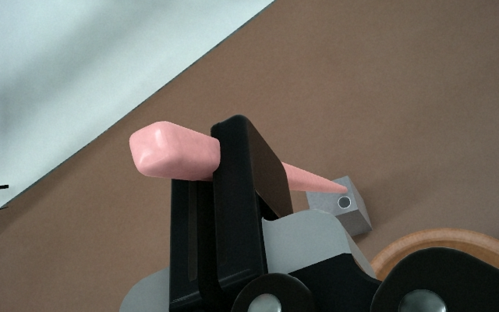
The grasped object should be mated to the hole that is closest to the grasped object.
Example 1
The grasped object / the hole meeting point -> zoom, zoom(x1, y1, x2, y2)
zoom(290, 130, 390, 230)
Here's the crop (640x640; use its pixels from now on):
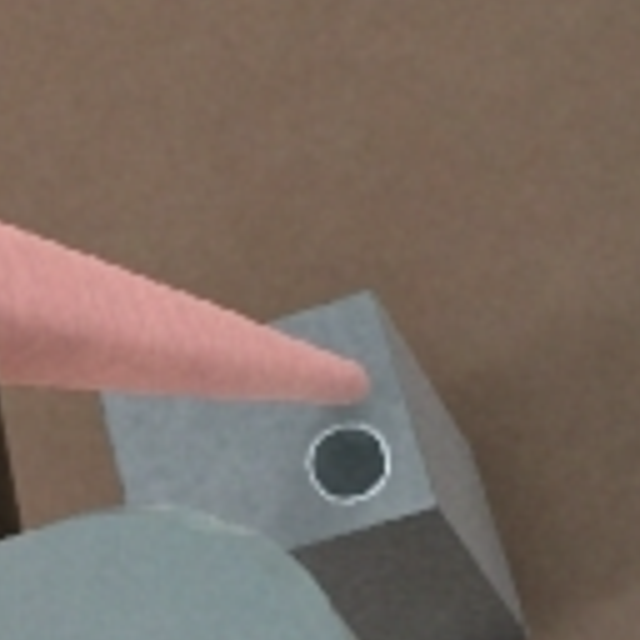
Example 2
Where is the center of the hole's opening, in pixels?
(348, 462)
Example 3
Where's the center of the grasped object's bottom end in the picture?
(351, 383)
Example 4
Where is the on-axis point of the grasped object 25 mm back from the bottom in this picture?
(316, 376)
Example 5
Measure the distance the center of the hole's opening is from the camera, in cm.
28.7 cm
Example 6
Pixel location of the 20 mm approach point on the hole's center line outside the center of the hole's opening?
(303, 403)
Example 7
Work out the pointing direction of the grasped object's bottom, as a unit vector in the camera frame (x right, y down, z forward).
[0.33, 0.10, 0.94]
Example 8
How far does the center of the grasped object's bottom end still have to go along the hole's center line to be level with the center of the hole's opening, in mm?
3.0 mm
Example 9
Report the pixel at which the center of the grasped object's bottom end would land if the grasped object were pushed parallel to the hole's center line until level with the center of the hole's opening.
(357, 393)
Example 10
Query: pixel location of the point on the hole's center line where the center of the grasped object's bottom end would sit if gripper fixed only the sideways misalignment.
(342, 454)
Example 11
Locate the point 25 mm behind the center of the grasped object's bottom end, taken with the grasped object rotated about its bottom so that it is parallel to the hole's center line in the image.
(294, 302)
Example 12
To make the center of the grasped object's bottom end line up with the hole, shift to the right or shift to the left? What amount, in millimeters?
1.6 mm left
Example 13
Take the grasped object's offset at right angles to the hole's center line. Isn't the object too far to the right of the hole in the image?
Yes
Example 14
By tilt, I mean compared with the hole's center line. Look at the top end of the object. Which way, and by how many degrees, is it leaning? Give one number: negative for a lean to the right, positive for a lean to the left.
-3°
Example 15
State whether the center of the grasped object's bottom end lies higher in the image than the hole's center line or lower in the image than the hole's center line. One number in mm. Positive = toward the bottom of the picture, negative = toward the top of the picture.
-7.1
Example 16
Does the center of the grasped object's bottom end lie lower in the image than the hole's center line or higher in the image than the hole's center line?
higher
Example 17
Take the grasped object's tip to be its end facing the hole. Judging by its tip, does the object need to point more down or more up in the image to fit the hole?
down
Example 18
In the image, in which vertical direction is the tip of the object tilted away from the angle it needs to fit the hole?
Up
